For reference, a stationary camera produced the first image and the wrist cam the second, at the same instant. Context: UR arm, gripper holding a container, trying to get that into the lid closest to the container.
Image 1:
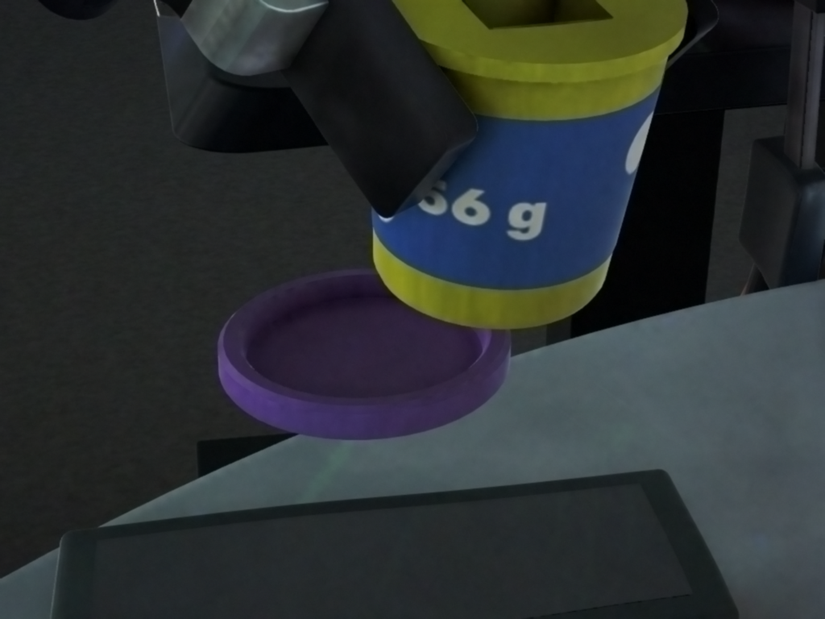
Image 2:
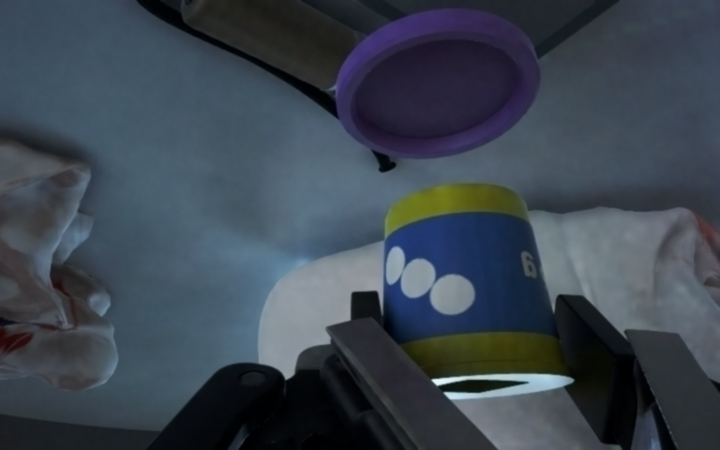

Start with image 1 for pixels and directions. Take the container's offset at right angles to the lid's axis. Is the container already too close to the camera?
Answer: Yes

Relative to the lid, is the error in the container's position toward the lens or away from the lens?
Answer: Toward the lens

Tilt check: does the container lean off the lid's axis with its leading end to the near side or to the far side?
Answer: Far side

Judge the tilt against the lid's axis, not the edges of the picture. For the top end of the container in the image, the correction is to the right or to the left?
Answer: left

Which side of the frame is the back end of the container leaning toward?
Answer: Right

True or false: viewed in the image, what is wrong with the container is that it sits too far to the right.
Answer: True

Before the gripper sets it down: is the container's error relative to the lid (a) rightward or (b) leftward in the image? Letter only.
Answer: a
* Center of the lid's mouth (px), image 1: (363,332)
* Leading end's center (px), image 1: (488,266)
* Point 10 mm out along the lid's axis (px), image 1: (361,280)
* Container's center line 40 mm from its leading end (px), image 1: (510,35)
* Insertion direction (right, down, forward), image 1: [0.02, 0.89, 0.46]
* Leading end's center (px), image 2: (454,211)
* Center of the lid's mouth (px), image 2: (437,102)
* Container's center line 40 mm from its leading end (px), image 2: (469,359)
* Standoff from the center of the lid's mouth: 18.4 mm
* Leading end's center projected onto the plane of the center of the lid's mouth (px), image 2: (446,156)
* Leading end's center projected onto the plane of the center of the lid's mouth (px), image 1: (488,366)

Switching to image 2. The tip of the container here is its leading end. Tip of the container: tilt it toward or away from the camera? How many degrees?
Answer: Away, 6°

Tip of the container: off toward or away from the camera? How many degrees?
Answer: Toward, 6°
